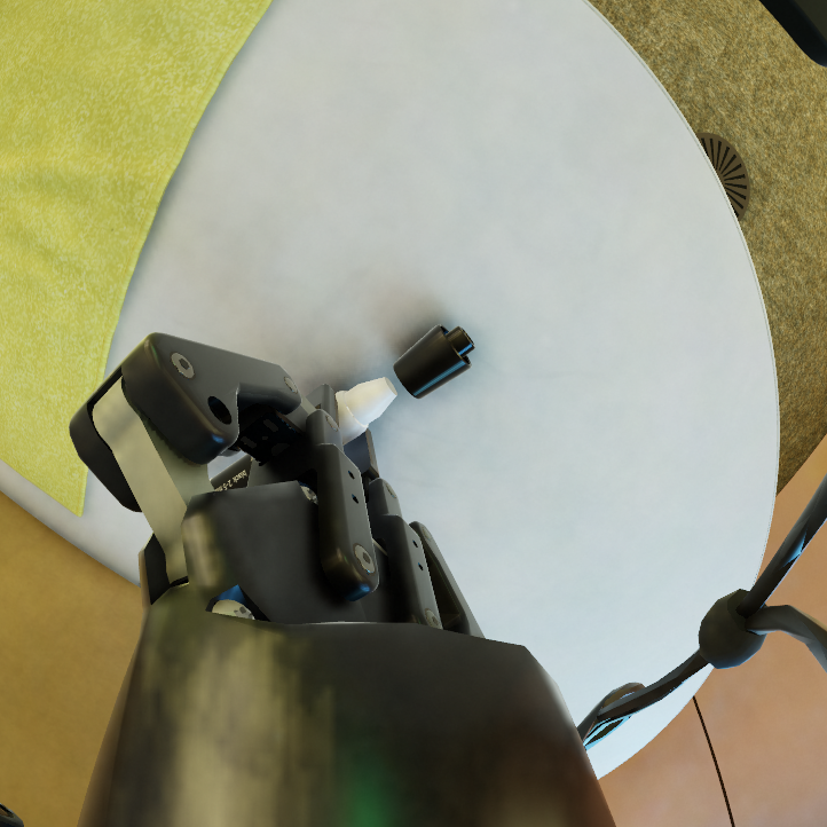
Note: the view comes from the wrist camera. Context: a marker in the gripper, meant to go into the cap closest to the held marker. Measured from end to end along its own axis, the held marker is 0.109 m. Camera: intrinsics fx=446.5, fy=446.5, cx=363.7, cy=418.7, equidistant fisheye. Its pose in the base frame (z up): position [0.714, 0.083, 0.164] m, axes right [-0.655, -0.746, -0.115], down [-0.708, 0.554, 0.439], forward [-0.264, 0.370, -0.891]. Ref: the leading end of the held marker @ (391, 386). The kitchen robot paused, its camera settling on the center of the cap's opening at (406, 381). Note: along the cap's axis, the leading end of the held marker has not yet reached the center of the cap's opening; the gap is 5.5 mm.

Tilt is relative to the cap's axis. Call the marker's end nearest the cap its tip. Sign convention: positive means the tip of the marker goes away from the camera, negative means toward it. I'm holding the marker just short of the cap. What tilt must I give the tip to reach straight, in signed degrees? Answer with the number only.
-4

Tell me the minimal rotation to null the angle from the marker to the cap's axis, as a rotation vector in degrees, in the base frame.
[-3, 0, 5]

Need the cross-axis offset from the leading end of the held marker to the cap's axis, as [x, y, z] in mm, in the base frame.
[-2.5, 0.0, -1.2]

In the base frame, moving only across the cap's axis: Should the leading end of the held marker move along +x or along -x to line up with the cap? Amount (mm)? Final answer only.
2.5 mm -x

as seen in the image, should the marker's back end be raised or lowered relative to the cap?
it should be lowered.

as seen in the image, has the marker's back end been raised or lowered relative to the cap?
it's been raised.

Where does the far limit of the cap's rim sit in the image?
(410, 378)

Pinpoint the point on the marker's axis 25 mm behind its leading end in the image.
(337, 420)

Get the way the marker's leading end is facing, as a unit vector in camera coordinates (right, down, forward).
[0.81, -0.51, -0.30]

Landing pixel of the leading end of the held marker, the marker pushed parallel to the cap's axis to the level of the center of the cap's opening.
(402, 377)
